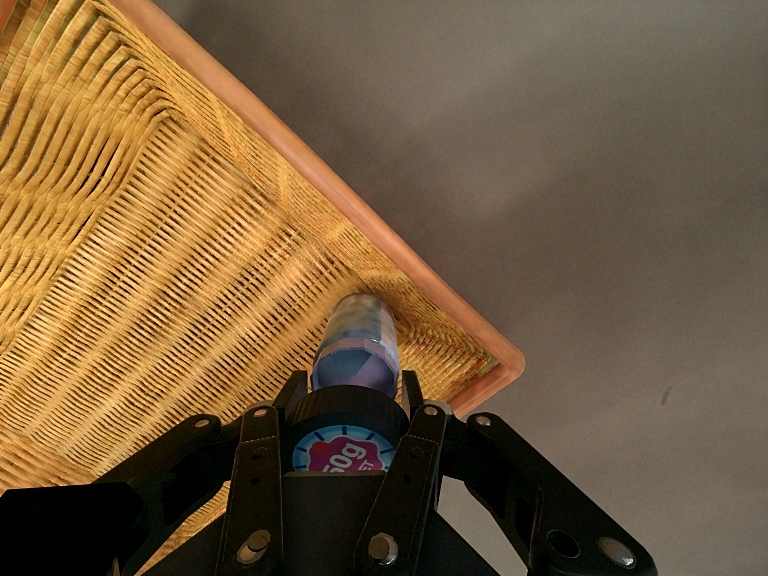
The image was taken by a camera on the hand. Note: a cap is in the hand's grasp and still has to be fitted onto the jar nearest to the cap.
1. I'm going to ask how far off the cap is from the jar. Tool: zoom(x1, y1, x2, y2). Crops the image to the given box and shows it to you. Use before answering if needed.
zoom(250, 300, 440, 490)
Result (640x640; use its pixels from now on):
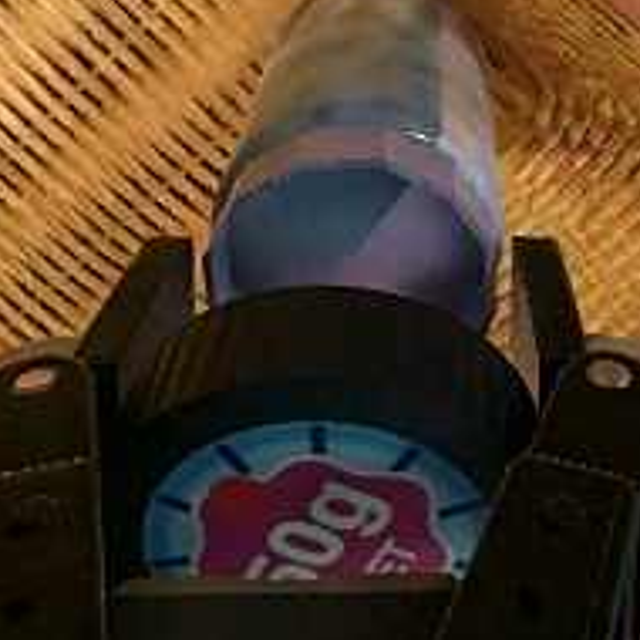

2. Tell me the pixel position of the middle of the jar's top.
(351, 288)

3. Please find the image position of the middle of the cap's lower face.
(332, 445)

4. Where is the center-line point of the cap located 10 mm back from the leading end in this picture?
(323, 520)

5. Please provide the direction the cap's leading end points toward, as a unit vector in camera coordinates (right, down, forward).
[-0.01, -0.40, 0.92]

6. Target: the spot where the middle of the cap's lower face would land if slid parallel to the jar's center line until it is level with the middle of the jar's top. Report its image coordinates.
(353, 291)

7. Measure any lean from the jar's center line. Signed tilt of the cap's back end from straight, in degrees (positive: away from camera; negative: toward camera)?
+5°

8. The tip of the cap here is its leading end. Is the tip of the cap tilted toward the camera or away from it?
toward

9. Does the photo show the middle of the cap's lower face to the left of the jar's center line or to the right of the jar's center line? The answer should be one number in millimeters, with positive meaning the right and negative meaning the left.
0.4
